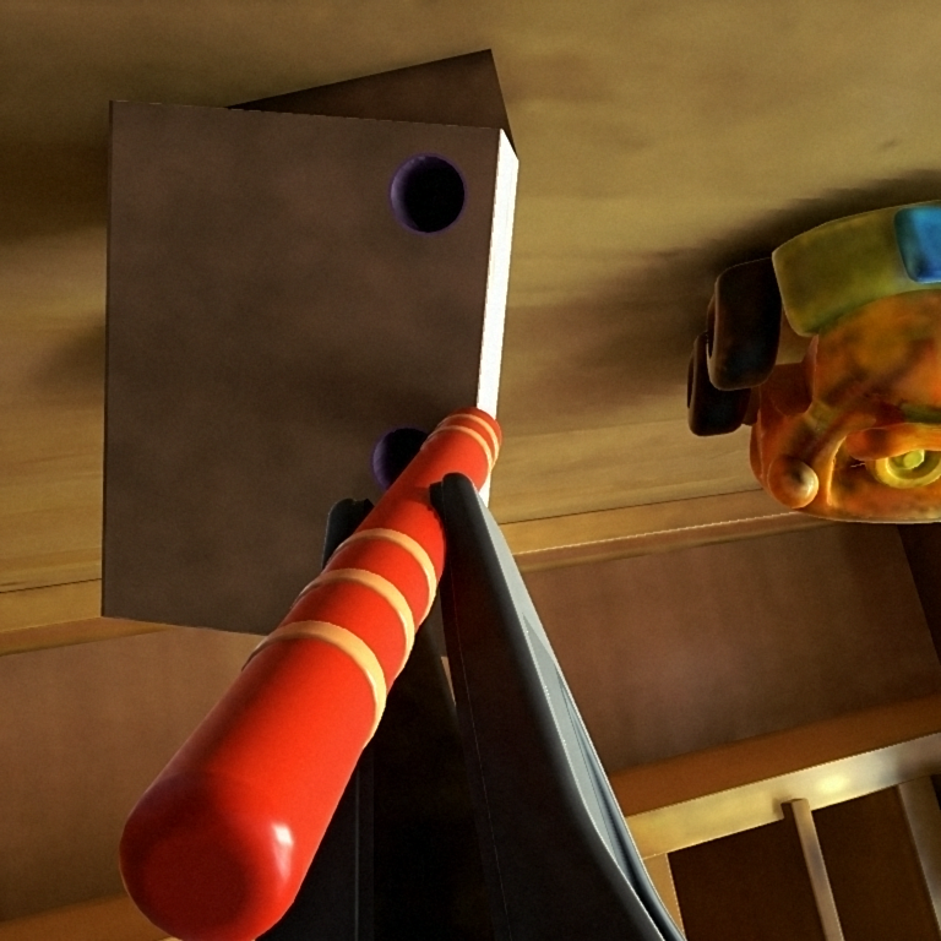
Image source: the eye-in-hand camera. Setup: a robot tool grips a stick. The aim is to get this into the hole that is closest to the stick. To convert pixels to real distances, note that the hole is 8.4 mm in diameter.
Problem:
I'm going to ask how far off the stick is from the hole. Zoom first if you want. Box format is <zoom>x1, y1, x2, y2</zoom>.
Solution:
<zoom>330, 230, 640, 540</zoom>
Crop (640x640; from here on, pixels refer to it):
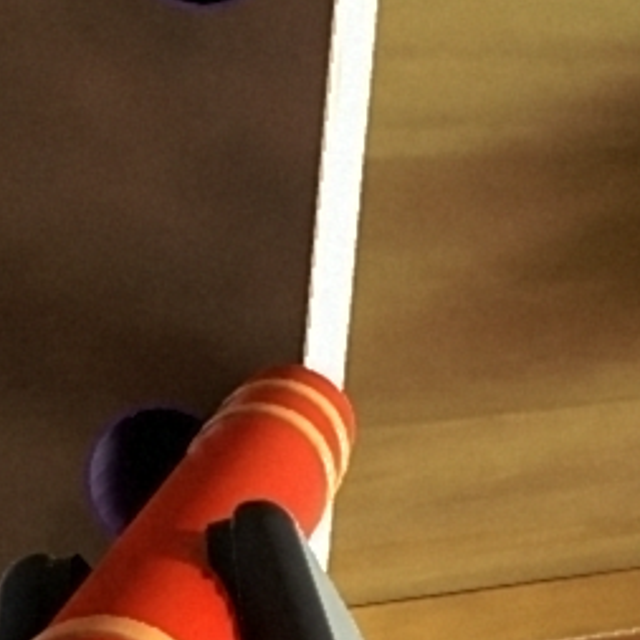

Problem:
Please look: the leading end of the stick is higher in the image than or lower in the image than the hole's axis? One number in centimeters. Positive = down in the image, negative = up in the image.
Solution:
-0.4

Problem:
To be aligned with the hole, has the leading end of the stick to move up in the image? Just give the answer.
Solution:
No

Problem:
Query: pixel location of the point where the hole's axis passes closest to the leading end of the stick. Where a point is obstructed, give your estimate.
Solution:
(156, 486)

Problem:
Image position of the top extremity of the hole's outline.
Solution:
(160, 408)

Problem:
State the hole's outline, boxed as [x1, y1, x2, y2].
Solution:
[89, 408, 233, 551]

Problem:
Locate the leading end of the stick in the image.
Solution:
(293, 422)

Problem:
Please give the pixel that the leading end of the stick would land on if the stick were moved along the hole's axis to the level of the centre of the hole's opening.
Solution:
(297, 417)

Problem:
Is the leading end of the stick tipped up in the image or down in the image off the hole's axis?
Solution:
Up

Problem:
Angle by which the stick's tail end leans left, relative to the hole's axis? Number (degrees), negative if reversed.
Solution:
+1.3

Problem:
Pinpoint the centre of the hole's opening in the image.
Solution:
(161, 480)

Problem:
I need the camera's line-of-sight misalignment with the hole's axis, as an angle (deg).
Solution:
13.8 deg

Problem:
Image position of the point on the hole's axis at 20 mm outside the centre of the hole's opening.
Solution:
(96, 552)

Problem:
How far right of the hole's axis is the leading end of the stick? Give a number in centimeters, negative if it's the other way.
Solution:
+0.8

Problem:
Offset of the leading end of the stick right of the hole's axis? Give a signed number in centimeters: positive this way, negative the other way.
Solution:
+0.8

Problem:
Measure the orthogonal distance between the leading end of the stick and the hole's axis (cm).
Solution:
0.9 cm
